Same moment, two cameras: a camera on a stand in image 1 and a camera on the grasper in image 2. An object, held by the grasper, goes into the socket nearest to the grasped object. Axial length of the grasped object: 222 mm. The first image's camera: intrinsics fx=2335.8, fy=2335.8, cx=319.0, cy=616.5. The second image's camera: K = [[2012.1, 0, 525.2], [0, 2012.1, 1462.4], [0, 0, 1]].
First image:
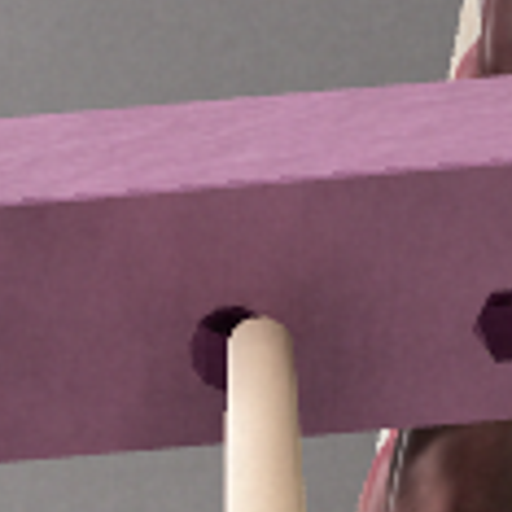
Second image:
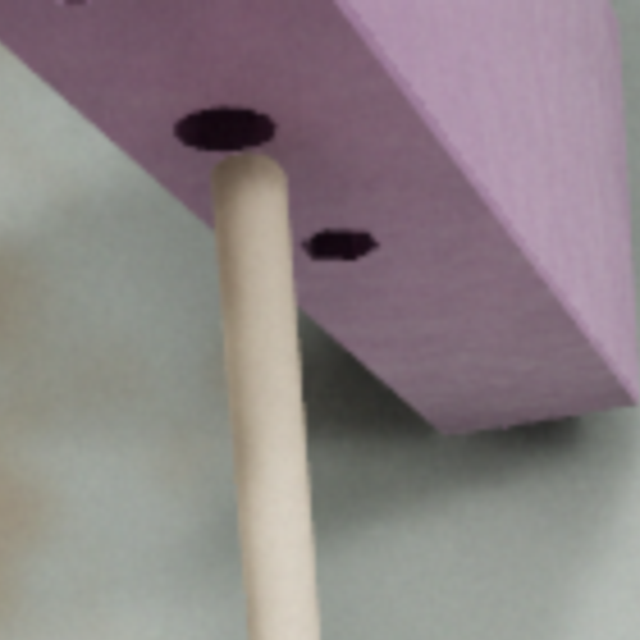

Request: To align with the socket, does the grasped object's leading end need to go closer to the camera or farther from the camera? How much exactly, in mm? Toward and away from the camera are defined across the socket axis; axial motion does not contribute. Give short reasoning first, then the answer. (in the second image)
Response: The second image: leading end at (246, 165), socket at (225, 129)
The first image: leading end at (260, 346), socket at (232, 349)
Let g be the gap along the axis, d the offset away from the second image's camera, and s the offset to the right in the second image
s ≈ 1.0 mm
In the second image it looks 1.7 mm out along the axis: 0.93 g + 0.38 d = 1.7
In the first image it looks 1.8 mm across the axis (right is positive): 0.95 d + 0.32 s = 1.8
Solving: g = 1.2 mm, d = 1.6 mm
=> Closer, 1.6 mm
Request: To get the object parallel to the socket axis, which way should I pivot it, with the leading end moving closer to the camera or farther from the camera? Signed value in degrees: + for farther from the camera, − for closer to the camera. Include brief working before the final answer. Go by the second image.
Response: If it were straight, the object would be seen about 69° from end-on
It's seen about 68° from end-on
Its back end leans 69 - 68 = 1° closer to the camera, so its leading end points farther from the camera
=> -1
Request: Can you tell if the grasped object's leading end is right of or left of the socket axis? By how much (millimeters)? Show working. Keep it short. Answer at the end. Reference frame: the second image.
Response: Leading end at (246, 165), socket at (225, 129)
Gap along the axis ≈ 1.2 mm
Pushed straight in, it lands at (244, 141)
Its miss has a component of 18.0 px right
Scale that way ≈ 18.13 px/mm
Offset = 18.0 / 18.13 = 1.0 mm
=> Right, 1.0 mm
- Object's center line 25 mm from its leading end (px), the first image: (266, 476)
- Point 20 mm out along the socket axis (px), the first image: (237, 452)
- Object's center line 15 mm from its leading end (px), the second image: (274, 453)
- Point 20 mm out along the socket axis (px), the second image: (261, 519)
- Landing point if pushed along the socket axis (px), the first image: (260, 341)
